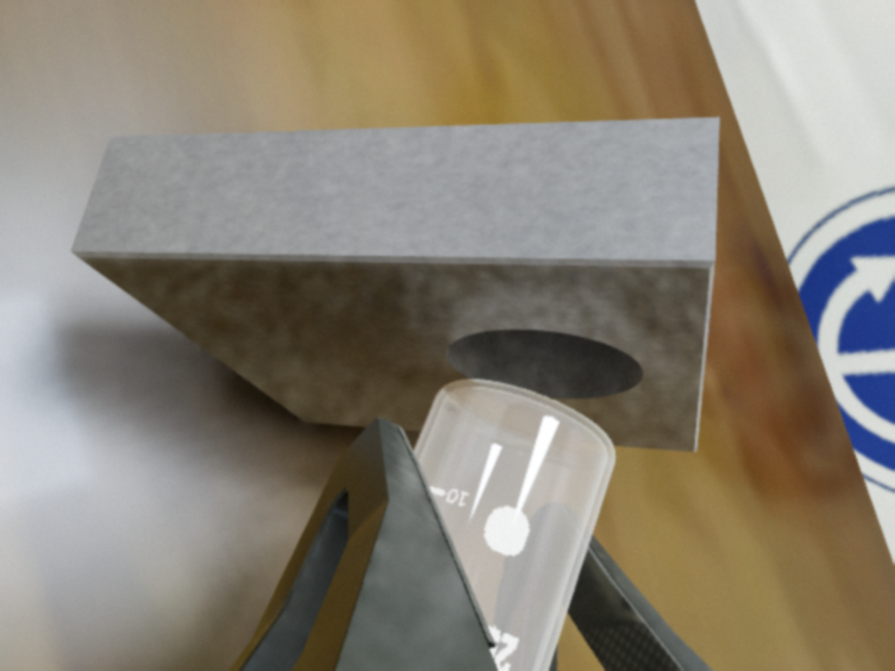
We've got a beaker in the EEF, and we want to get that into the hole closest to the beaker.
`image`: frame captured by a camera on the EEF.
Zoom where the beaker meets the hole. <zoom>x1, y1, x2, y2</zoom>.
<zoom>360, 220, 780, 640</zoom>
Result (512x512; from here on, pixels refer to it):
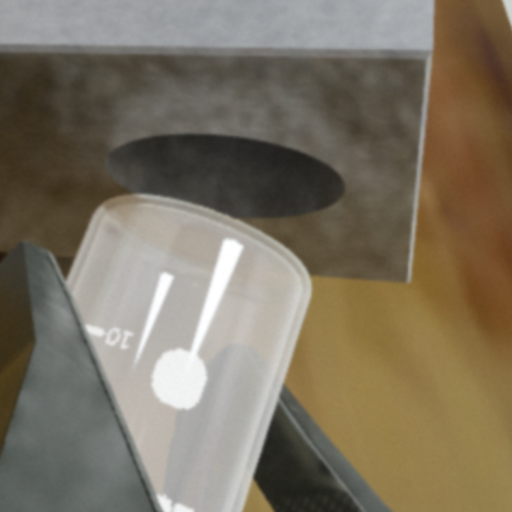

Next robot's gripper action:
Tilt the beaker's rear end 12.9 deg to the right, pivoting on its leading end. Shift the beaker 1.4 mm to the right and 2.5 mm toward the viewer. Then guide it straight in.
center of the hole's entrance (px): [223, 180]
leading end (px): [206, 236]
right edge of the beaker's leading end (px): [312, 273]
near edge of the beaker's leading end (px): [209, 203]
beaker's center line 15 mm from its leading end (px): [170, 336]
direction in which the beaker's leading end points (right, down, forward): [0.36, -0.88, 0.32]
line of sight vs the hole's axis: 70.4 deg
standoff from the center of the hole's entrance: 7.8 mm
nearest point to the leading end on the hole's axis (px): [217, 232]
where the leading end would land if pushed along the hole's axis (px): [212, 184]
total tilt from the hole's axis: 12.9 deg
